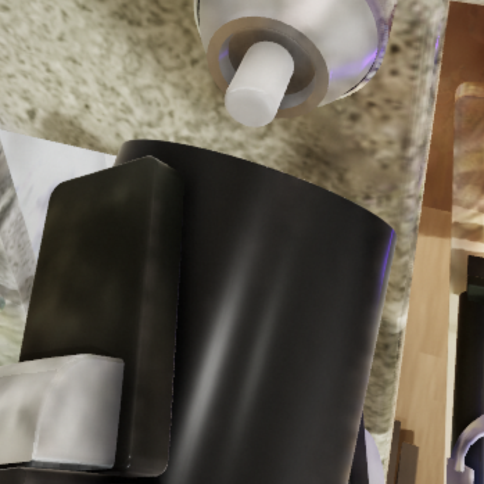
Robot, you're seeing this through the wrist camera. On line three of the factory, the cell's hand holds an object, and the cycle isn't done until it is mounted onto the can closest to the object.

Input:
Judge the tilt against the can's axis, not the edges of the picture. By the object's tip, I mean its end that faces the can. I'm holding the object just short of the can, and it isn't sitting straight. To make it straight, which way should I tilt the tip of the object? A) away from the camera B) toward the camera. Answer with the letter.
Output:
A
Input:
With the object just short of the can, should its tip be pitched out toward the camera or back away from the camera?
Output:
Back away from the camera
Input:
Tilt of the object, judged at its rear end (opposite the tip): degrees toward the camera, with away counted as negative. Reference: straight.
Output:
-28°
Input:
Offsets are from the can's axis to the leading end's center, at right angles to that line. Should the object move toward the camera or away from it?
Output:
away
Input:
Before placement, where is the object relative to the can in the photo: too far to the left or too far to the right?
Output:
It's too far to the right.
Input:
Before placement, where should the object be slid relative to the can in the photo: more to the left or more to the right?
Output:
It should be slid more to the left.
